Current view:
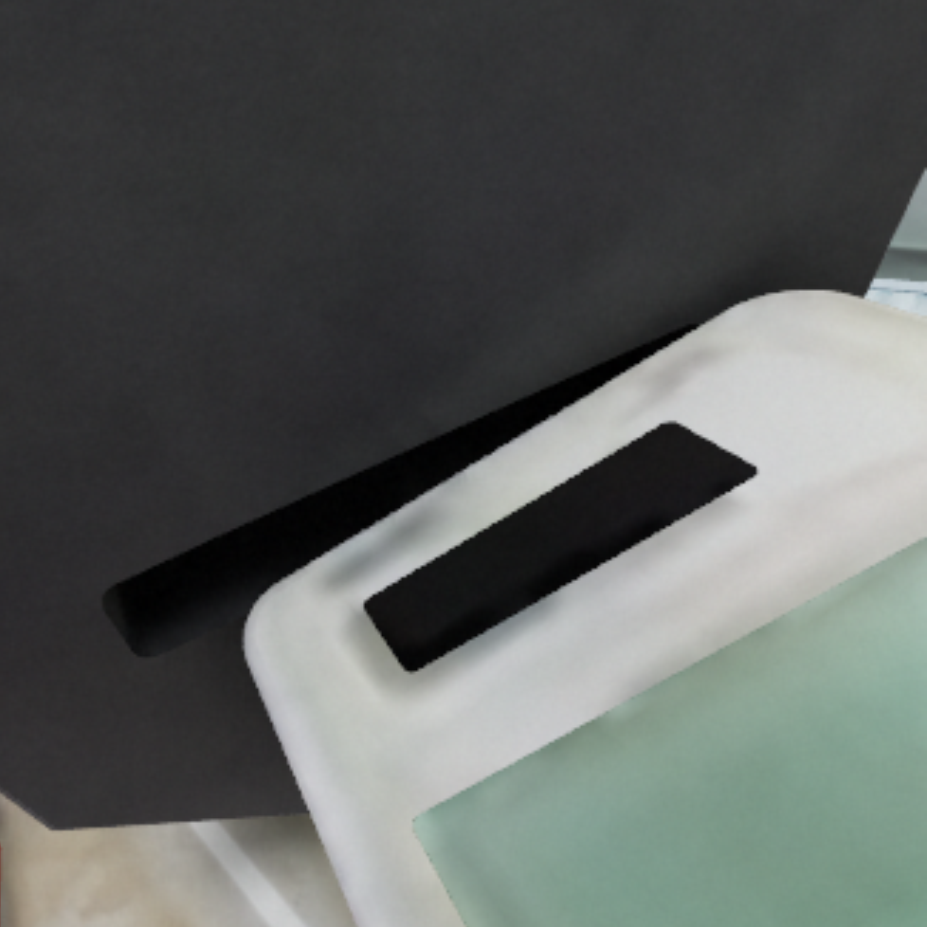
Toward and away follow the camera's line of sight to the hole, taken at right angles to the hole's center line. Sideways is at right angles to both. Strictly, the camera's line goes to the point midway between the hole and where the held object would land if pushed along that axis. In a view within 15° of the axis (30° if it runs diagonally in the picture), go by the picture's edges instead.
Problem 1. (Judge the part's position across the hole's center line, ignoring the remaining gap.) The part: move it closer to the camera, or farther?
Closer
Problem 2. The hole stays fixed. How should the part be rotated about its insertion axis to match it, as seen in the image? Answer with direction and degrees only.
clockwise 11 degrees
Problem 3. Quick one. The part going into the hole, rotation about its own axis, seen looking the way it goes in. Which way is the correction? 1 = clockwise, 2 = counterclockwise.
1
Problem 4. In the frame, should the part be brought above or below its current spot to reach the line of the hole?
Below
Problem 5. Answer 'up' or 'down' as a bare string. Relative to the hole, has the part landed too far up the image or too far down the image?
up
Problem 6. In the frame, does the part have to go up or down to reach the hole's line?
It has to go down in the frame.
